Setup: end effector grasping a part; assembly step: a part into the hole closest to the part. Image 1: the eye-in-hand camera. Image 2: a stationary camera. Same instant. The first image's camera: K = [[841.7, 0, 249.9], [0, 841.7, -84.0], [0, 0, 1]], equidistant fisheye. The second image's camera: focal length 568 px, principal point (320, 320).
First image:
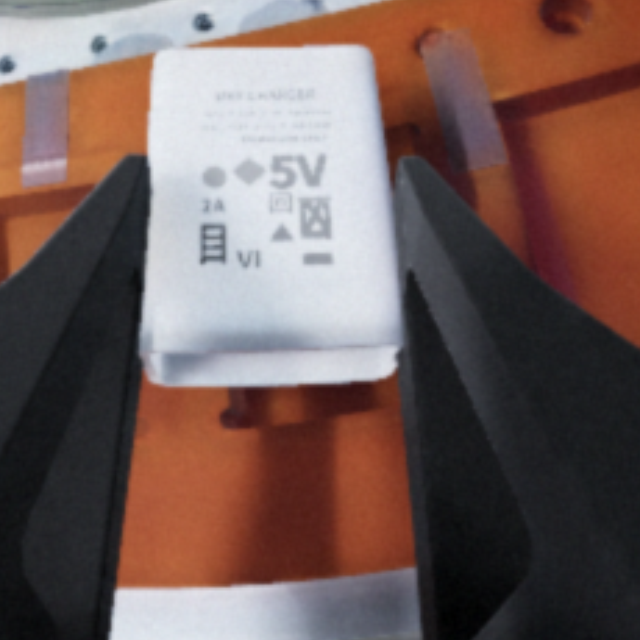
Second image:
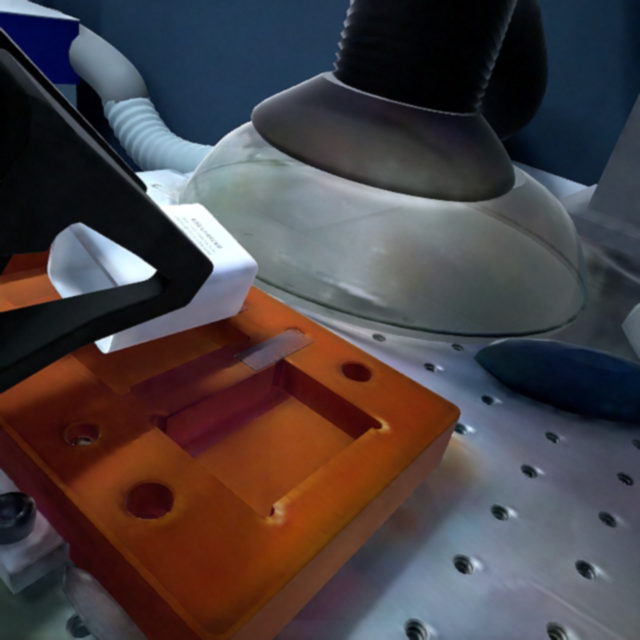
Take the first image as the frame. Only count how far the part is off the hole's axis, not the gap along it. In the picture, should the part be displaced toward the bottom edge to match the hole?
Yes
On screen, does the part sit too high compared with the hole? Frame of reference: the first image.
Yes
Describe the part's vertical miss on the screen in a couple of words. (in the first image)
Too far up
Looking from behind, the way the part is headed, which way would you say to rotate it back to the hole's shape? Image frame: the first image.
Counterclockwise.
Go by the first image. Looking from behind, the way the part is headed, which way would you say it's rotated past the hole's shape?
Clockwise.
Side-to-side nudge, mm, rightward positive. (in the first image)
8.1 mm
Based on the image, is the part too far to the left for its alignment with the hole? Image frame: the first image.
Yes
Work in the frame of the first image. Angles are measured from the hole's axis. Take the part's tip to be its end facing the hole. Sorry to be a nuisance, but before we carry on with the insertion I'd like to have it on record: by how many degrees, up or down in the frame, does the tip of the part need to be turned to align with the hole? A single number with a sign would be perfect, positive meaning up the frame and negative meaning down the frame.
+2.3°
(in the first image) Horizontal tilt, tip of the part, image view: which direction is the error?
Left
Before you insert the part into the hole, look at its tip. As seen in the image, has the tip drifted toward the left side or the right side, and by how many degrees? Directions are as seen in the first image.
The left side, 14.7 degrees
